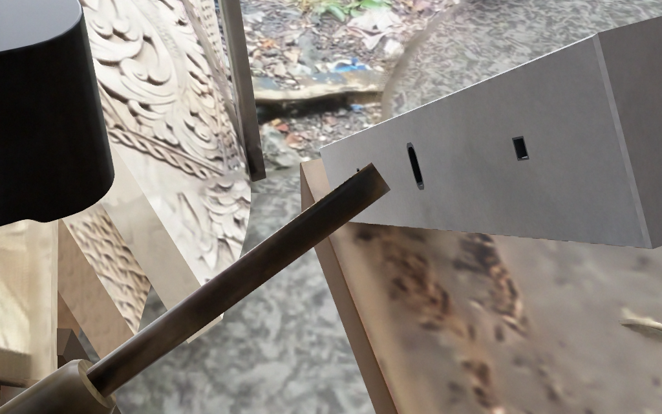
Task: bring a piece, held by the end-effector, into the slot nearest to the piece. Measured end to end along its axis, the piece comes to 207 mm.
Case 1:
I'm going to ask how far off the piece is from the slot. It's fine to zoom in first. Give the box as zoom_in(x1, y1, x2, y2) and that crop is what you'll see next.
zoom_in(250, 110, 450, 310)
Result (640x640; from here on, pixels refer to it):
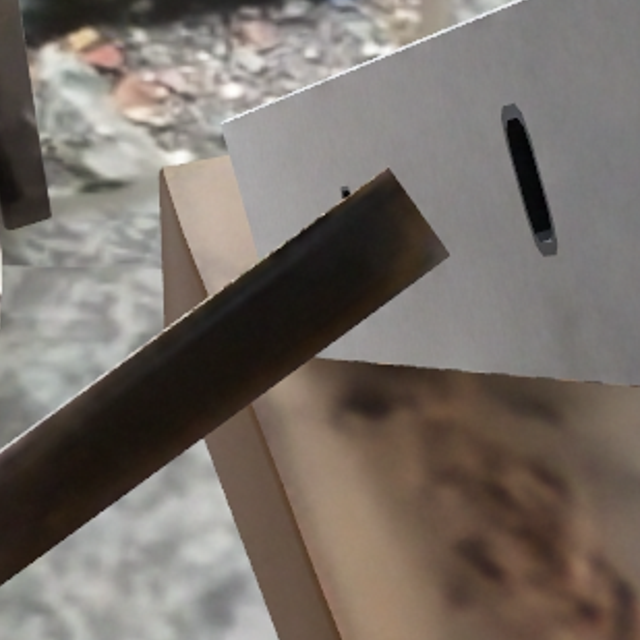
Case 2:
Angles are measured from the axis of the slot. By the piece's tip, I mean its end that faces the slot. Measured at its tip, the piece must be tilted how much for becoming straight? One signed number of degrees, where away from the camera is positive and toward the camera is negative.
+9°
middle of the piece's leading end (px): (419, 211)
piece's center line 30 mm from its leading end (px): (121, 429)
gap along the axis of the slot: 0.0098 m
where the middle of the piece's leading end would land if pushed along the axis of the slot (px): (528, 179)
